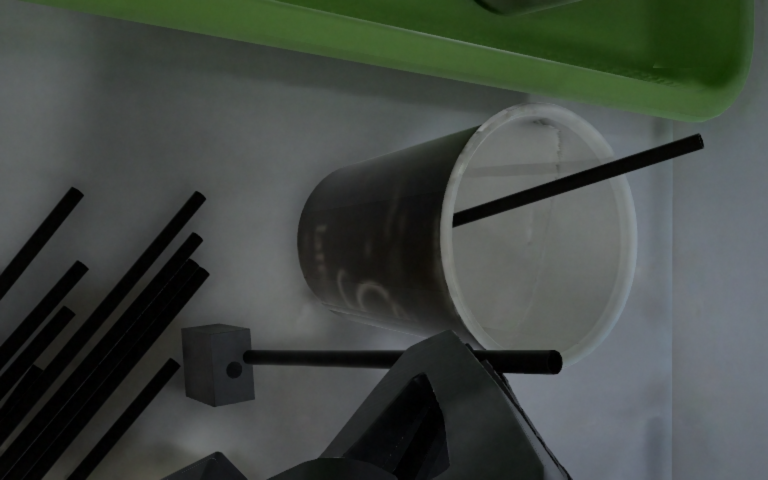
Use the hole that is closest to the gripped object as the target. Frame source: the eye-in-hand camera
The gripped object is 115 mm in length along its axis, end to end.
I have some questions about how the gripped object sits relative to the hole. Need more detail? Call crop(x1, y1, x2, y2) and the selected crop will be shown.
crop(200, 310, 300, 410)
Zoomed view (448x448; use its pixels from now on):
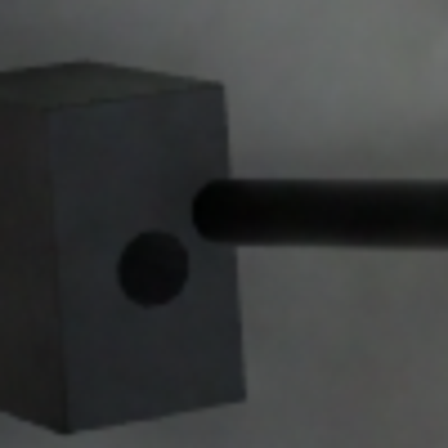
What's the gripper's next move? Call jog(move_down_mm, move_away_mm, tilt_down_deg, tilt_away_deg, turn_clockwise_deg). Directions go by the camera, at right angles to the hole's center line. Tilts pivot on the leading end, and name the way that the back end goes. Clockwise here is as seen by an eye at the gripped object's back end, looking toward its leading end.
jog(4.5, -3.3, 6, -1, 0)
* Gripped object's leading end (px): x=221, y=211
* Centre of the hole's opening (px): x=153, y=268
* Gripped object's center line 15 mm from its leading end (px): x=335, y=213
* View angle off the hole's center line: 25°
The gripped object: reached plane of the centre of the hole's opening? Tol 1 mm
Yes
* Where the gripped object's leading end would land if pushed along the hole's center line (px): x=219, y=211
